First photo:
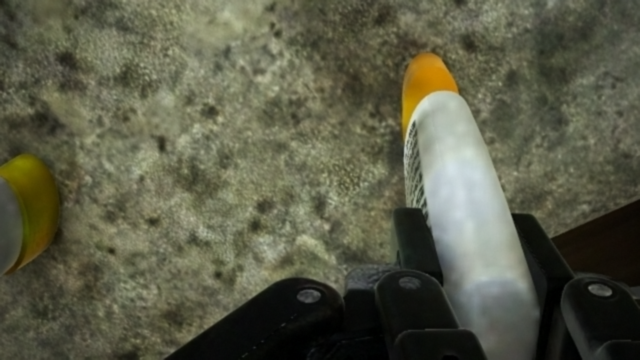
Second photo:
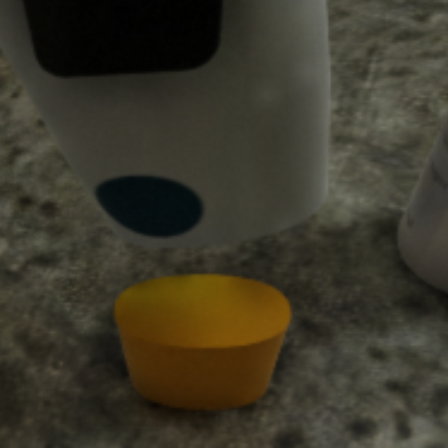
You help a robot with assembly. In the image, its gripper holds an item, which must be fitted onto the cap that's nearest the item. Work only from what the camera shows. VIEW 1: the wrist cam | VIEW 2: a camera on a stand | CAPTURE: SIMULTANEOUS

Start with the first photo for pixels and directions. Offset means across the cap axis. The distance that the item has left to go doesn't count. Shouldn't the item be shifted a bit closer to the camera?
No
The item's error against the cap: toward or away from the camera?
Toward
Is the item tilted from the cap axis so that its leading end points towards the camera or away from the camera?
Towards
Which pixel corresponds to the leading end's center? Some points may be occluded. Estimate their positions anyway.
(437, 148)
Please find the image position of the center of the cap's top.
(431, 120)
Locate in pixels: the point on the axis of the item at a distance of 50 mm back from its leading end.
(461, 254)
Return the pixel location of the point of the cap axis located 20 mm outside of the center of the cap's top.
(435, 137)
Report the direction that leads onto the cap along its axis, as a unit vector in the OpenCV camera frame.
[0.08, -0.35, 0.93]
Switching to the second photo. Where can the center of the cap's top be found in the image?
(198, 309)
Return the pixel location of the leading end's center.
(210, 202)
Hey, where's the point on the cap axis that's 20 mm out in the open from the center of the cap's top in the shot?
(200, 256)
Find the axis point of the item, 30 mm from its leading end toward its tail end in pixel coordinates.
(171, 81)
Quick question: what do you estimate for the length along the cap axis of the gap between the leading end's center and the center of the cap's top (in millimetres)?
36 mm
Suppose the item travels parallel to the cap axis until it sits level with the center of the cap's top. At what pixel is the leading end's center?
(205, 307)
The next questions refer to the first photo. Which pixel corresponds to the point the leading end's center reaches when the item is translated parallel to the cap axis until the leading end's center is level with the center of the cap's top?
(430, 116)
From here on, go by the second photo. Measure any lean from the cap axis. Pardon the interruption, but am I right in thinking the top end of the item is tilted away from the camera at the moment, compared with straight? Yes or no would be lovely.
No
